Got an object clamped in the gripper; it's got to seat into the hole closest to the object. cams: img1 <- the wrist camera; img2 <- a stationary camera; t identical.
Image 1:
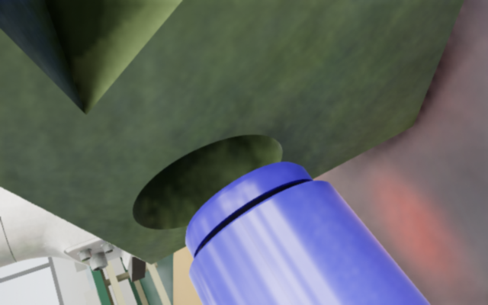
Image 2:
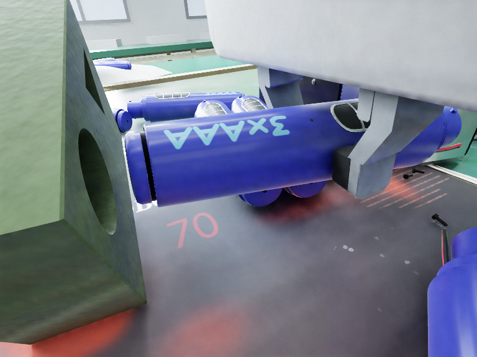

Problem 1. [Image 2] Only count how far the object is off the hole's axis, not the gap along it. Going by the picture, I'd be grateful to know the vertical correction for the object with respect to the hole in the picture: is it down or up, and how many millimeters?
Down, 2 mm

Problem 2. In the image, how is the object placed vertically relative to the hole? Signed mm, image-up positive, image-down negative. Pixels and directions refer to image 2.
+2 mm

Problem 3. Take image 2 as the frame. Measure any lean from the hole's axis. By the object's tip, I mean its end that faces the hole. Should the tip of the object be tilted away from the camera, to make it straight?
Yes

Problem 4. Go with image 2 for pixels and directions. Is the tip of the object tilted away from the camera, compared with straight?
No

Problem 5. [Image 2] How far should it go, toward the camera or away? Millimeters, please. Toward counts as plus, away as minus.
+8 mm

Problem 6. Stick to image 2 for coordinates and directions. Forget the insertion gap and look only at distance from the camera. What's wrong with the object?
Too far from the camera.

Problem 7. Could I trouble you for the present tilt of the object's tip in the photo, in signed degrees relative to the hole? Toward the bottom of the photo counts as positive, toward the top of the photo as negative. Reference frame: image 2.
-4°

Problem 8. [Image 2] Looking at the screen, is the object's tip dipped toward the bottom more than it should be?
No

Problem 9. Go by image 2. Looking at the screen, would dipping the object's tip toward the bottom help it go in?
Yes
